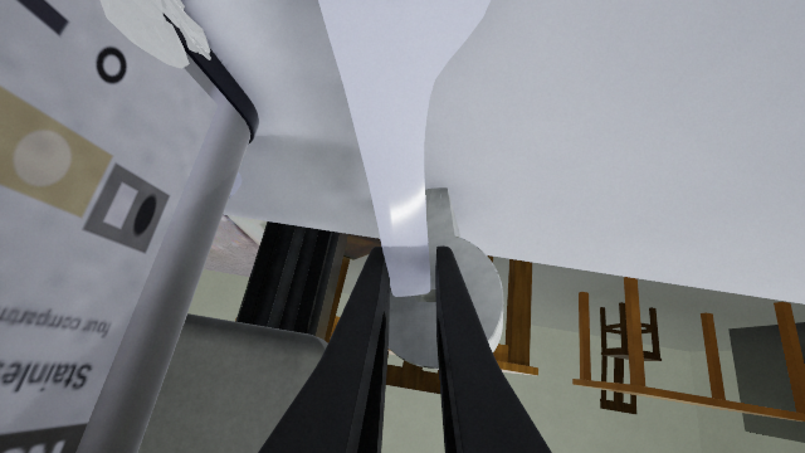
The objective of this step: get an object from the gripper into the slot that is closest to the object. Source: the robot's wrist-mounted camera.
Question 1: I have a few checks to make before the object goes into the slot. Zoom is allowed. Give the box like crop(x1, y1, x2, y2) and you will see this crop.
crop(310, 210, 450, 350)
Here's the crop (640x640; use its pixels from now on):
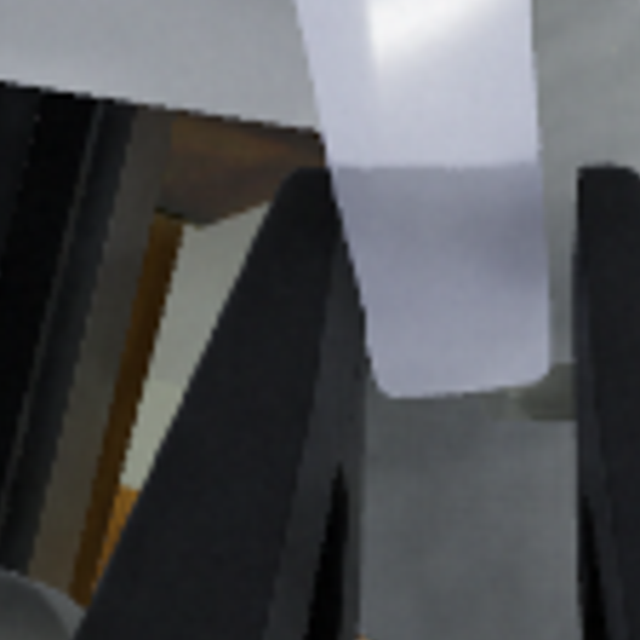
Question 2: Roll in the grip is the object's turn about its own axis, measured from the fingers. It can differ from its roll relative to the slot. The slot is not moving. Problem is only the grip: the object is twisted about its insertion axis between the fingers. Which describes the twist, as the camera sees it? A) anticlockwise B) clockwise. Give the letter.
A
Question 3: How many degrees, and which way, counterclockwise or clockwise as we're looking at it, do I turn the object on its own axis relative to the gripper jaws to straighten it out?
6 degrees clockwise
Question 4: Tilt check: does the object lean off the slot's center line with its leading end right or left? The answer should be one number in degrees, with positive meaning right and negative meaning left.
-12
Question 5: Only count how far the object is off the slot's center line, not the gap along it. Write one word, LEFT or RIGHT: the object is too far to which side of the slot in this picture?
LEFT
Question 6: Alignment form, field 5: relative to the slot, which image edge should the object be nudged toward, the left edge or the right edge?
Right edge
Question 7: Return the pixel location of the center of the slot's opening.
x=563, y=392
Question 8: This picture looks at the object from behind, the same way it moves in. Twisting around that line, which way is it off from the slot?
Counterclockwise.
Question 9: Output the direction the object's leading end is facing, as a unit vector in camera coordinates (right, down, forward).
[0.04, 0.46, 0.89]
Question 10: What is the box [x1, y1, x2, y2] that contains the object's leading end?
[393, 360, 532, 402]
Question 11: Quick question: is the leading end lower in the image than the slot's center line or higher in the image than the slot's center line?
Lower
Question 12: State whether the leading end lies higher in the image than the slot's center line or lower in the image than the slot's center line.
Lower
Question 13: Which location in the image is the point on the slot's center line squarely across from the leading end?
x=523, y=341
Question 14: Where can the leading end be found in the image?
x=462, y=382
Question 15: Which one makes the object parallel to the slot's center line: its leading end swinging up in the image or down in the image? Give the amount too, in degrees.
Up, 4°
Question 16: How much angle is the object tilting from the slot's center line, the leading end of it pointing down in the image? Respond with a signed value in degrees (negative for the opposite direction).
4
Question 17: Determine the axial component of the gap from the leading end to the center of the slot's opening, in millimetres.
17 mm
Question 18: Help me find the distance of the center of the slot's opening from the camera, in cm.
13.6 cm
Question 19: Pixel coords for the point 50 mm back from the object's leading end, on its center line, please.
x=447, y=52
